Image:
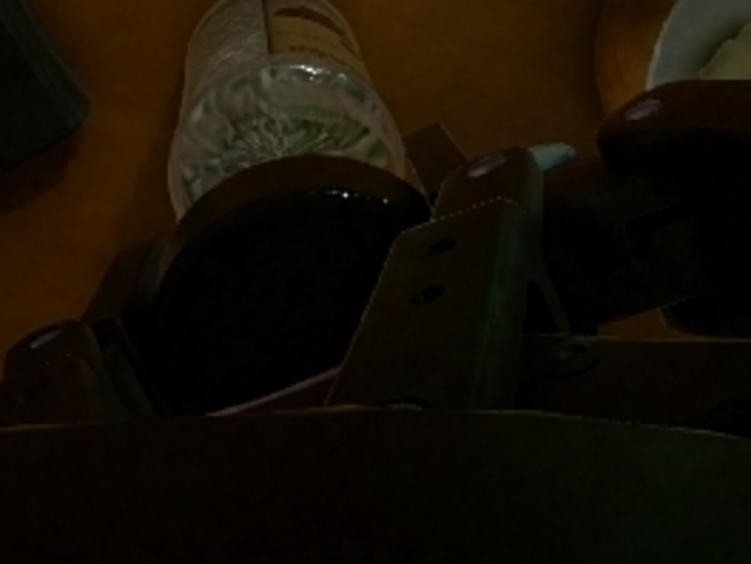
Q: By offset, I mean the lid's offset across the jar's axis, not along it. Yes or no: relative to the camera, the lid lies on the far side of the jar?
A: Yes
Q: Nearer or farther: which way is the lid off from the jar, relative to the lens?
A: Farther
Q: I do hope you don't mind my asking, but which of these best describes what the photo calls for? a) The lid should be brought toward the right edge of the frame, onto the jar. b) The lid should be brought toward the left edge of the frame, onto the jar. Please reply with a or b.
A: b
